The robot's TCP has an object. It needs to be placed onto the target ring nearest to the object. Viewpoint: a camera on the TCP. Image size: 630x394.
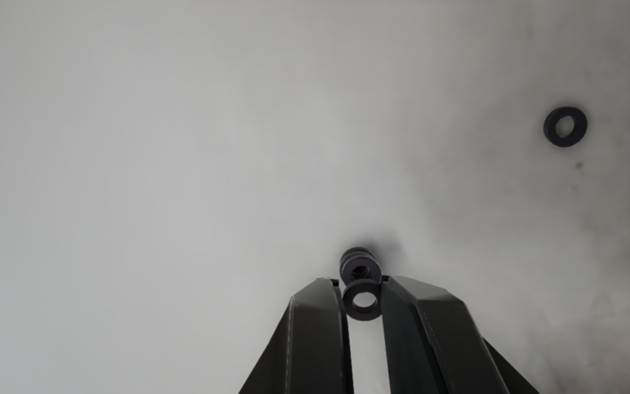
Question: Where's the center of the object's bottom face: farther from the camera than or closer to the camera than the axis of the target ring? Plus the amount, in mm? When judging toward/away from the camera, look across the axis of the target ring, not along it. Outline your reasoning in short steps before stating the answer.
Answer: Leading end at [364, 297], target ring at [361, 275]
Gap along the axis ≈ 15.5 mm
Pushed straight on, it lands at [359, 266]
Its miss has a component of 9.4 px closer to the camera
Scale that way ≈ 3.8 px/mm
Offset = 9.4 / 3.8 = 2.5 mm
=> closer, 2.5 mm
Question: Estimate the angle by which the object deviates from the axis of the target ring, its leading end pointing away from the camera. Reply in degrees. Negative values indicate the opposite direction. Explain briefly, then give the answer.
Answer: Leading end at [364, 297]
10 mm back along its center line: [368, 325]
If it were straight, that would be at [368, 321]
The difference has a component of 4.2 px farther from the camera
At about 4.59 px/mm, that's 4.2 / 4.59 = 0.9 mm
Its tail end leans asin(0.9 / 10) = 5° that way, so its leading end points closer to the camera
=> -5
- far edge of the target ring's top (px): [364, 293]
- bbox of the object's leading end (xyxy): [341, 277, 386, 316]
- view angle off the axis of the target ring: 26°
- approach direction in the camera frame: [0.01, -0.29, 0.96]
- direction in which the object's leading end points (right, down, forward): [0.01, -0.37, 0.93]
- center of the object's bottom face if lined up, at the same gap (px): [367, 307]
